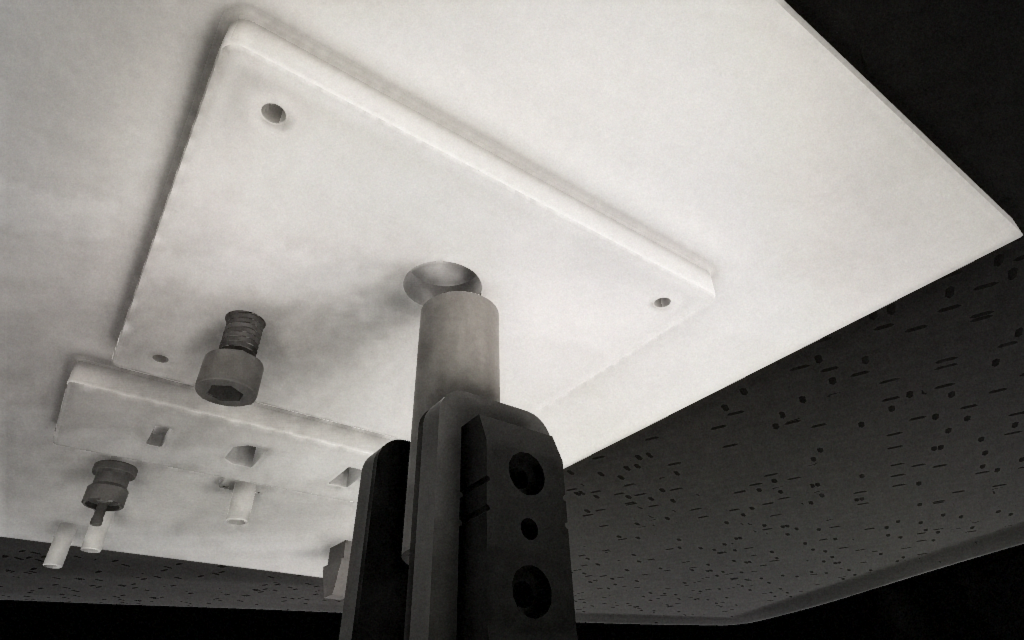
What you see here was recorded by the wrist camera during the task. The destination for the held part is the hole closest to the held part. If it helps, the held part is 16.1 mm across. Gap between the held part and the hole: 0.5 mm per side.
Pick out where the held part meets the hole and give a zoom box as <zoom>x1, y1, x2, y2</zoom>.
<zoom>320, 190, 580, 450</zoom>
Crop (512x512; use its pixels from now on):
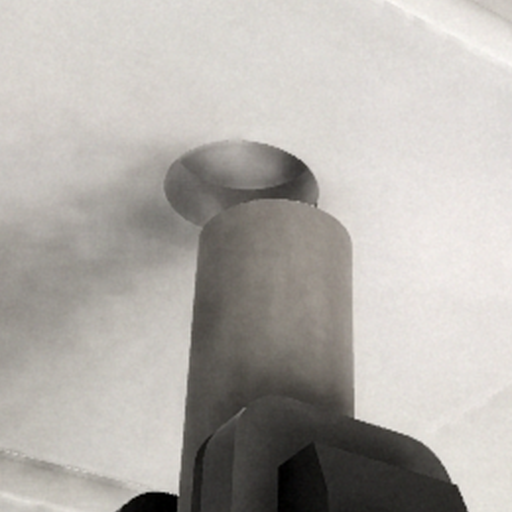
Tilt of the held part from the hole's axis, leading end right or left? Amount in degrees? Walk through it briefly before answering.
Leading end at [275, 243]
10 mm back along its center line: [273, 323]
If it were straight, that would be at [272, 324]
The difference has a component of 0.4 px right
At about 10.0 px/mm, that's 0.4 / 10.0 = 0.0 mm
Its back end leans asin(0.0 / 10) = 0° that way
=> 0 degrees
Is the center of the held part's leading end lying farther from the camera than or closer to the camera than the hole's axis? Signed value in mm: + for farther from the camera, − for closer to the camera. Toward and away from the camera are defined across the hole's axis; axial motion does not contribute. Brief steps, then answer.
Leading end at [275, 243], hole at [241, 191]
Gap along the axis ≈ 10.6 mm
Pushed straight in, it lands at [278, 165]
Its miss has a component of 28.5 px closer to the camera
Scale that way ≈ 5.63 px/mm
Offset = 28.5 / 5.63 = 5.1 mm
=> -5.1
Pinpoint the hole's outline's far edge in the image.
[240, 236]
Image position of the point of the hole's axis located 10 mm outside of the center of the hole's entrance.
[237, 264]
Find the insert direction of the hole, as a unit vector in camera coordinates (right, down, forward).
[-0.02, -0.81, 0.58]
